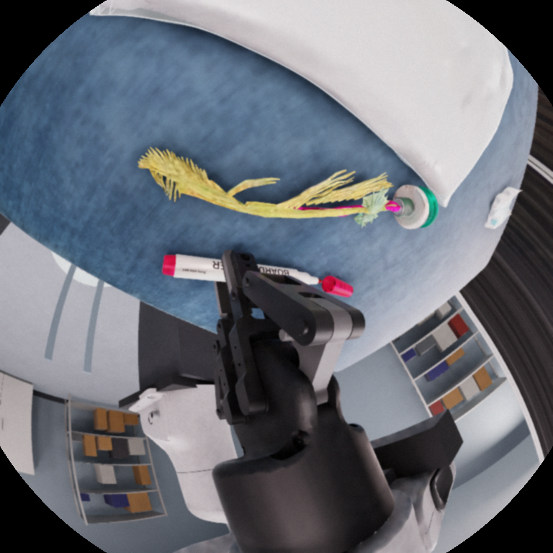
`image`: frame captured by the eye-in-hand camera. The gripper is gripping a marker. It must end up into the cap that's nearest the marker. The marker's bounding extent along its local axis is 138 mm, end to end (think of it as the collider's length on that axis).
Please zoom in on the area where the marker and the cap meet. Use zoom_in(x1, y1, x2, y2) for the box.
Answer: zoom_in(260, 230, 360, 330)
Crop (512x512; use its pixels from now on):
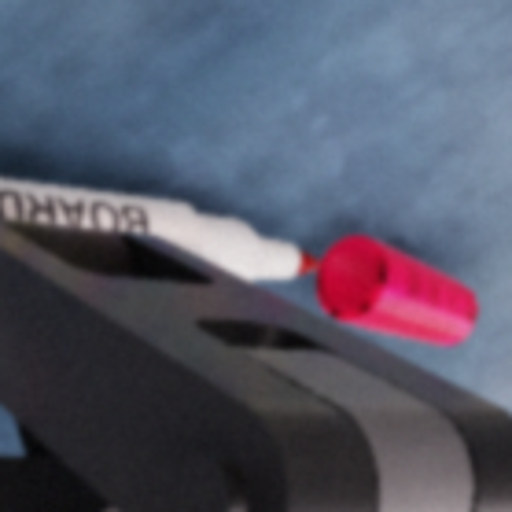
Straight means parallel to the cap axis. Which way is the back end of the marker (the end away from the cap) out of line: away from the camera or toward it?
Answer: Away from the camera
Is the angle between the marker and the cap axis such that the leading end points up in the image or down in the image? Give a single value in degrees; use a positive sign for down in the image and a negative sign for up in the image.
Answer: -10
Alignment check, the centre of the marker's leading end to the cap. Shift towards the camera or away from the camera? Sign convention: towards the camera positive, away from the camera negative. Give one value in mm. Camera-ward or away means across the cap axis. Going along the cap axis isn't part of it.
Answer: -0.5
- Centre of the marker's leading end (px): (317, 264)
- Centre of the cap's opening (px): (350, 277)
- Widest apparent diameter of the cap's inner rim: 67 px
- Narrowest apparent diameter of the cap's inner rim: 53 px
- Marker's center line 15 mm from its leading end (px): (254, 257)
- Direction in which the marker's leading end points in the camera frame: [0.85, 0.09, 0.51]
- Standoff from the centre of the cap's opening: 11.4 mm
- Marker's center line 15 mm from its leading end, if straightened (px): (266, 245)
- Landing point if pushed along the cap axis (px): (352, 277)
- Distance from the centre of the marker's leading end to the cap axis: 0.6 mm
